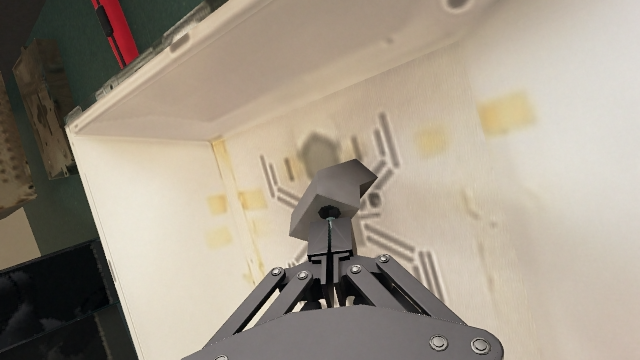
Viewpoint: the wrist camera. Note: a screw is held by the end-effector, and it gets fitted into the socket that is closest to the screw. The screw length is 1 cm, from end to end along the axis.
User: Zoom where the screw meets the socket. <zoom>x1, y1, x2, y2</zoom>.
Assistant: <zoom>260, 170, 360, 270</zoom>
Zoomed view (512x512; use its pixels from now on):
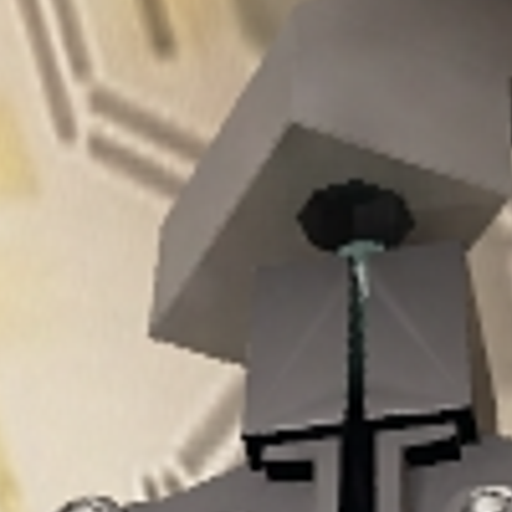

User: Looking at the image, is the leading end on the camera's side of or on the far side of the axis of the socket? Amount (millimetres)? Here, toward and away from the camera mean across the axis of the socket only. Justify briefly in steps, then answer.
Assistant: Leading end at x=360, y=254, socket at x=356, y=220
Gap along the axis ≈ 1.0 mm
Pushed straight in, it lands at x=360, y=245
Its miss has a component of 24.7 px away from the camera
Scale that way ≈ 8.15 px/mm
Offset = 24.7 / 8.15 = 3.0 mm
So: 3.0 mm to the far side

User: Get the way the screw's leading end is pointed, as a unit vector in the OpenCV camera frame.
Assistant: [-0.10, -0.74, 0.67]

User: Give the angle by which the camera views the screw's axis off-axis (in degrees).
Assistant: 54

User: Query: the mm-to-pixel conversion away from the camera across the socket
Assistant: 8.2
